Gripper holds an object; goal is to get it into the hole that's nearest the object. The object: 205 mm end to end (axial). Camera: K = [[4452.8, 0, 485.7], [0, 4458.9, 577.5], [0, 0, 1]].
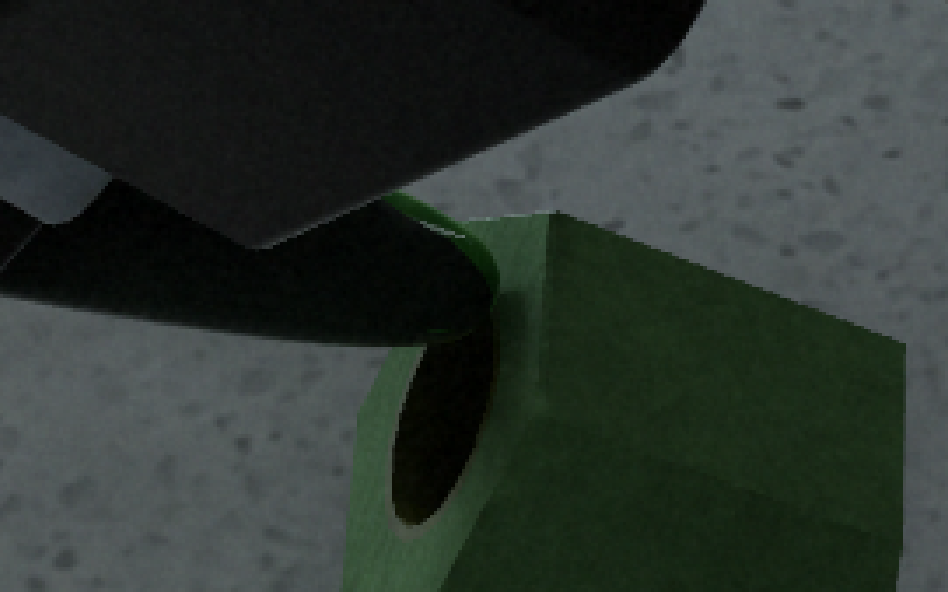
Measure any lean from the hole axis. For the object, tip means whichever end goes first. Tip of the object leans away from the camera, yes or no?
No
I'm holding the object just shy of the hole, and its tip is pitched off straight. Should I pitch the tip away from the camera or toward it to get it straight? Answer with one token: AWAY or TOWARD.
AWAY
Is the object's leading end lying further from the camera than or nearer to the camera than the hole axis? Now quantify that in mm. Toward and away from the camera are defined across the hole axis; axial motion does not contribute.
nearer, 4.2 mm
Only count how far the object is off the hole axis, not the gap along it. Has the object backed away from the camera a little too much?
No
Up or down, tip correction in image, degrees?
Down 5°
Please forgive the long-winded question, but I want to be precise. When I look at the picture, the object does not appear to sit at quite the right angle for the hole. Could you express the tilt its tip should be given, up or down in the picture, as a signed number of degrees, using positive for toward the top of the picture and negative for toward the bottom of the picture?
-5°
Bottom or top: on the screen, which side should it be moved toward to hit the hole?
bottom
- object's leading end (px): x=497, y=297
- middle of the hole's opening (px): x=441, y=413
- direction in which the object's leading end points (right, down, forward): [0.93, 0.23, 0.28]
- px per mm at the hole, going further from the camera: 4.4
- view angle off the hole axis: 69°
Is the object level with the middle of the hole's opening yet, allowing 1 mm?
yes
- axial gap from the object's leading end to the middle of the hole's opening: 0.5 mm
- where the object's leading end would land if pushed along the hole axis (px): x=503, y=299
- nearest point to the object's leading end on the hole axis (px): x=435, y=411
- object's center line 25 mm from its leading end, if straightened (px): x=210, y=190
